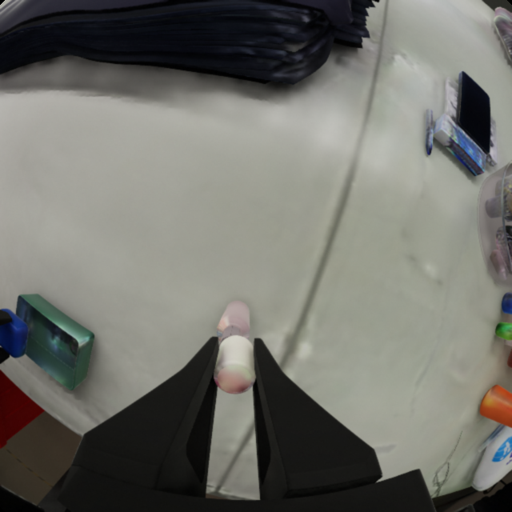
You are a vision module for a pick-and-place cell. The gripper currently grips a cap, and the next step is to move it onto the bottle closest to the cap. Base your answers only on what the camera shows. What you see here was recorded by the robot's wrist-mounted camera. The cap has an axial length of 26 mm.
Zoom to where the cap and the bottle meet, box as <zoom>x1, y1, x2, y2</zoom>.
<zoom>190, 300, 290, 400</zoom>
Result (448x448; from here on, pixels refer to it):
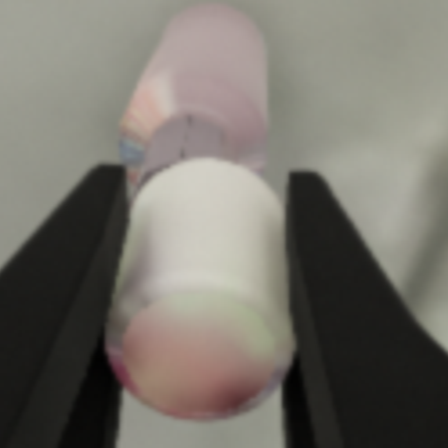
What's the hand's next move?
Tilt the cap's back end 7.3° nearer to the camera, pivoting on its leading end. Shift the cap 3.4 mm to the left and 4.6 mm further from the camera. Then guide it straight on.
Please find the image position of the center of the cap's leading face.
x=207, y=223
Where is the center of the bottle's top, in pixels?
x=180, y=209
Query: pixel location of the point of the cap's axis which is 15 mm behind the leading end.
x=203, y=292
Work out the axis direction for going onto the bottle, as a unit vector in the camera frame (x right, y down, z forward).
[-0.03, 0.03, 1.00]
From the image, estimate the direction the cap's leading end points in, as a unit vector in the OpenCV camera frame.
[-0.04, -0.10, 0.99]
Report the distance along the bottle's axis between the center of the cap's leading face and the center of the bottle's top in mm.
15.7 mm
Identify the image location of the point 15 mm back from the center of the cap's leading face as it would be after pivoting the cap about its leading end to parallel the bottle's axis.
x=201, y=275
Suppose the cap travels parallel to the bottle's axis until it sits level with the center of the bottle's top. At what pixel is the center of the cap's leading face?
x=213, y=179
